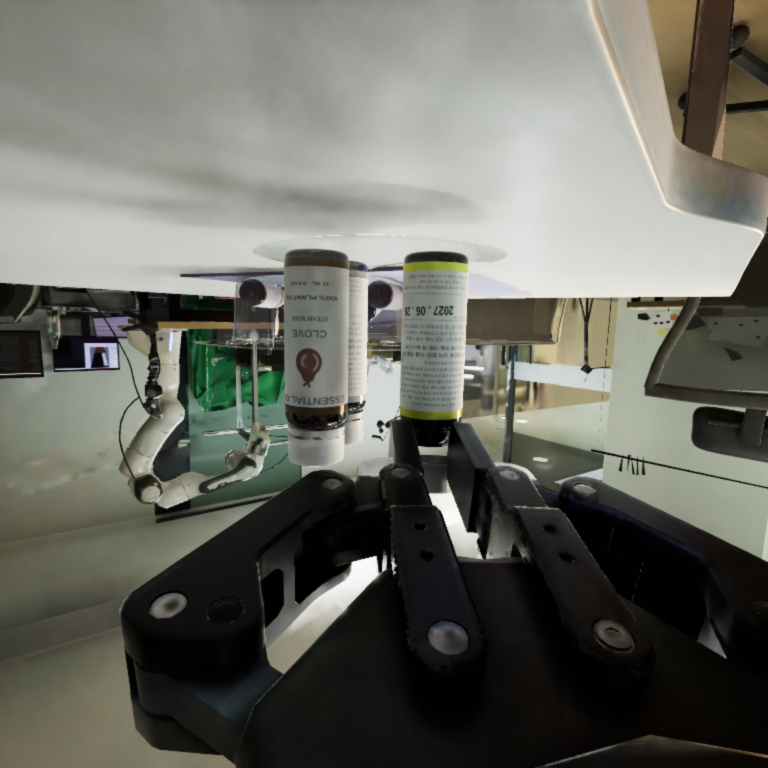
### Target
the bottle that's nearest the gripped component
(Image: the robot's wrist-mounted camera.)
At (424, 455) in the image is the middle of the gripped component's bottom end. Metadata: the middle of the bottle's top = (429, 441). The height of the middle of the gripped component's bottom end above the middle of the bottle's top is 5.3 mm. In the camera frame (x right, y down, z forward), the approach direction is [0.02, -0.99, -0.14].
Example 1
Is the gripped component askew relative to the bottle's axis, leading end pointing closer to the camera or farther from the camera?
Farther

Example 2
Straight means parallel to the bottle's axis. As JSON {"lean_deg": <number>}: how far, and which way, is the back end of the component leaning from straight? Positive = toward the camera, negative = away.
{"lean_deg": 17}

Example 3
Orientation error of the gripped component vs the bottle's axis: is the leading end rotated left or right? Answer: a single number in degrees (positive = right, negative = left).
-1
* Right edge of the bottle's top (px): (450, 442)
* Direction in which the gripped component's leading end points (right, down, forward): [0.04, -0.99, 0.16]
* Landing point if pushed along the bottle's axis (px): (424, 441)
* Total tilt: 17°
